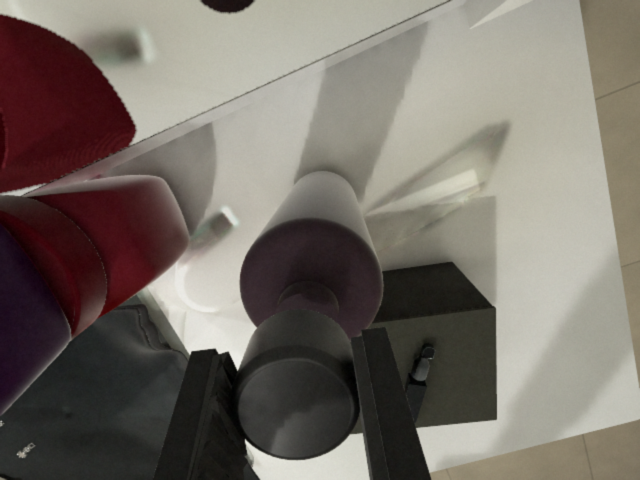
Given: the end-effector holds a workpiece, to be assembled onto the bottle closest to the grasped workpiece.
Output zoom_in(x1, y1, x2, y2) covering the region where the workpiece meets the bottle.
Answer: zoom_in(190, 230, 400, 440)
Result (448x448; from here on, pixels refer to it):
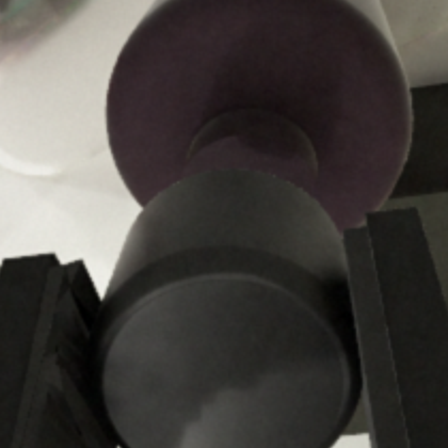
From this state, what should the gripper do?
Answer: Tilt the workpiece's tail end 5.1° away from the viewer, pivoting on its leading end. Shift the workpiece 3 mm away from the viewer. Then slide it straight on.
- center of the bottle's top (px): (247, 197)
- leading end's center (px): (234, 271)
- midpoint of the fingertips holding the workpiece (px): (226, 298)
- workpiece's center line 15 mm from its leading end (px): (228, 338)
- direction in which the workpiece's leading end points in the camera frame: [-0.01, -0.23, 0.97]
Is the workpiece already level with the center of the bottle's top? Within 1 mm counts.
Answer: no
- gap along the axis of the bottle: 25 mm
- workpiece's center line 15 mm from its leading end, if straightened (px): (223, 346)
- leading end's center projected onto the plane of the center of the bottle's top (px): (247, 183)
